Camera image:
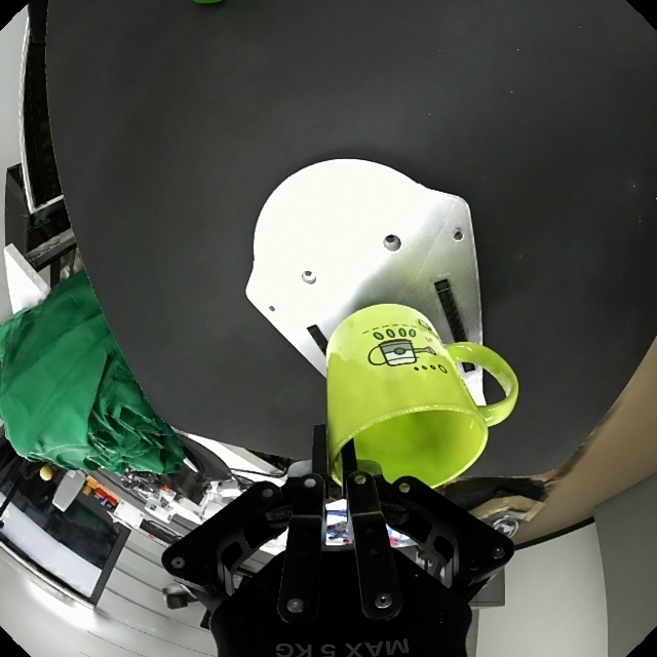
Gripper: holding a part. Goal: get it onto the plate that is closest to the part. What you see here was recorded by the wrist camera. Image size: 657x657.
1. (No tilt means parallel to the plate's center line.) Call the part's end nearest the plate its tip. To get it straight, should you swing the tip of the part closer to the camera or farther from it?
closer
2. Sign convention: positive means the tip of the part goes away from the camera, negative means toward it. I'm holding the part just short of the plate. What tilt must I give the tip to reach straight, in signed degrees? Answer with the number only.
-4
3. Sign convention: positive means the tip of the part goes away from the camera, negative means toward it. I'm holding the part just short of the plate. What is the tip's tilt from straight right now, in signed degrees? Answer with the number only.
4
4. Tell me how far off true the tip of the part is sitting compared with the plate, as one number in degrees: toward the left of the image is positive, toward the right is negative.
13°
